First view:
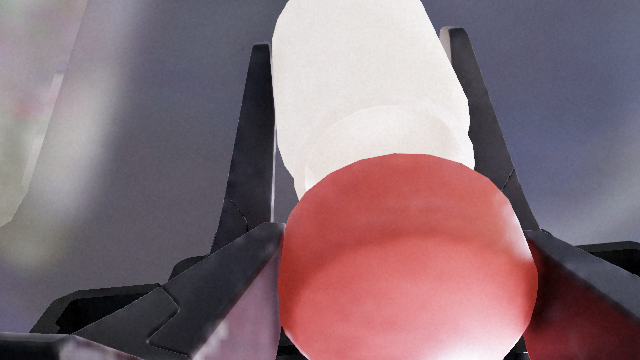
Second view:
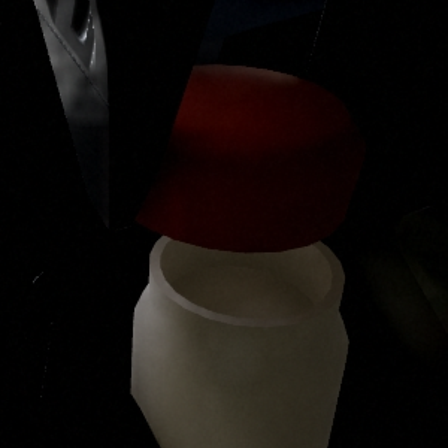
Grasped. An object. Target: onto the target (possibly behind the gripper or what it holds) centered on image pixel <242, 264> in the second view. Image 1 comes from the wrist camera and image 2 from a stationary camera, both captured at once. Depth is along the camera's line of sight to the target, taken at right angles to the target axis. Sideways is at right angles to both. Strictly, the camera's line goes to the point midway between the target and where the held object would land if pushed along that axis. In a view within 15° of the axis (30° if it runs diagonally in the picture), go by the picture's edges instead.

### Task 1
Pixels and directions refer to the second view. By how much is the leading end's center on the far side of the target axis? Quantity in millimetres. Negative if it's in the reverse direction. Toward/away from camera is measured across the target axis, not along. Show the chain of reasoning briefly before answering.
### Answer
The second view: leading end at x=219, y=185, target at x=242, y=264
The first view: leading end at x=399, y=254, target at x=384, y=175
Let g be the gap along the axis, d the offset away from the second view's camera, and s the offset to the right in the second view
s ≈ -5.4 mm
In the second view it looks 14.0 mm out along the axis: 0.8 g + 0.6 d + 0.02 s = 14.0
In the first view it looks -0.8 mm across the axis (right is positive): -0.8 d - 0.61 s = -0.8
Solving: g = 13.8 mm, d = 5.1 mm
=> 5.1
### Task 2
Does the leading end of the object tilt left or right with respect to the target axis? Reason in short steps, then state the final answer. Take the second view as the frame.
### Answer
Leading end at x=219, y=185
10 mm back along its center line: x=229, y=137
If it were straight, that would be at x=223, y=137
The difference has a component of 6.0 px right
At about 6.05 px/mm, that's 6.0 / 6.05 = 1.0 mm
Its rear end leans asin(1.0 / 10) = 6° that way, so its leading end points left
=> Left
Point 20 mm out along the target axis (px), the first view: x=402, y=247
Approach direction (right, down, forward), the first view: [-0.06, -0.59, 0.81]
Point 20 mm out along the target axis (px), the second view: x=253, y=172
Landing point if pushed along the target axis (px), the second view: x=214, y=245
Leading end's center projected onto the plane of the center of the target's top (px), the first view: x=387, y=206
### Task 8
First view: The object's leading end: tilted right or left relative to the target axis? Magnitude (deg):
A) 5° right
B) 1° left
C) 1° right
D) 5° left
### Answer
A
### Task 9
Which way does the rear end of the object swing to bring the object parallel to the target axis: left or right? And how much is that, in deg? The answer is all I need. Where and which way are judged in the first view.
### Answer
Right, 5°
